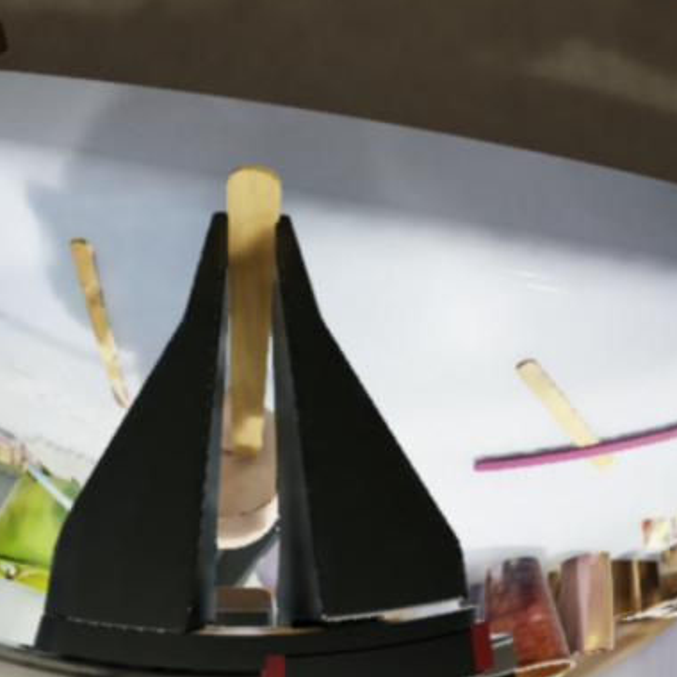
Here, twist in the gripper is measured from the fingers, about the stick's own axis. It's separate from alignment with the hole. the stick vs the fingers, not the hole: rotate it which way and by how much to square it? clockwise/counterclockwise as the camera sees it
counterclockwise, 11°
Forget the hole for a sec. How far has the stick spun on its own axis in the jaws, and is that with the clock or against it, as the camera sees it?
11 degrees with the clock
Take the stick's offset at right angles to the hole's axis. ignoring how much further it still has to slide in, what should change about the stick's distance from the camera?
make it farther
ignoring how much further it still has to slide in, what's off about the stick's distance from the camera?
it's too close
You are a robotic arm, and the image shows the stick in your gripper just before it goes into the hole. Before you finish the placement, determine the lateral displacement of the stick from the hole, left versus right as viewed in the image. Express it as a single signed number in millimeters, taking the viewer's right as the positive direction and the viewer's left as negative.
+8.6 mm
